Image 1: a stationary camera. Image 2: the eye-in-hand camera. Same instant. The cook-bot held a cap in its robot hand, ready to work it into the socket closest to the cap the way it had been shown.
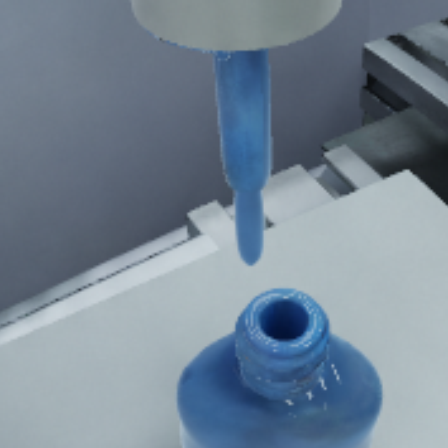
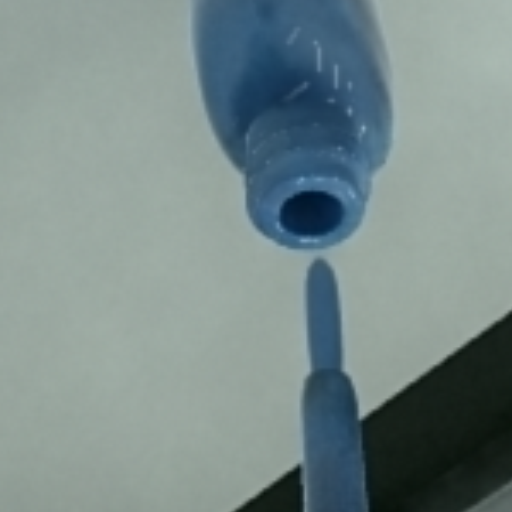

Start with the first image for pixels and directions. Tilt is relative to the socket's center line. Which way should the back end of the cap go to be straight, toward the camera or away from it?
Away from the camera, by 2°.
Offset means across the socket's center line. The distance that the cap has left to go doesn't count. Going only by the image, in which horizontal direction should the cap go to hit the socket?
Rightward
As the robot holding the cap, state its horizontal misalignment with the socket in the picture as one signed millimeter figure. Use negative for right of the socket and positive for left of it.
+4.1 mm
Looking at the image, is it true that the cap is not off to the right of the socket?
Yes
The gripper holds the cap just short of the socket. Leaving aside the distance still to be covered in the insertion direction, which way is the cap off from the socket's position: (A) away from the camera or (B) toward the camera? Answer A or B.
A
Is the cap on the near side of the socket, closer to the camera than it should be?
No
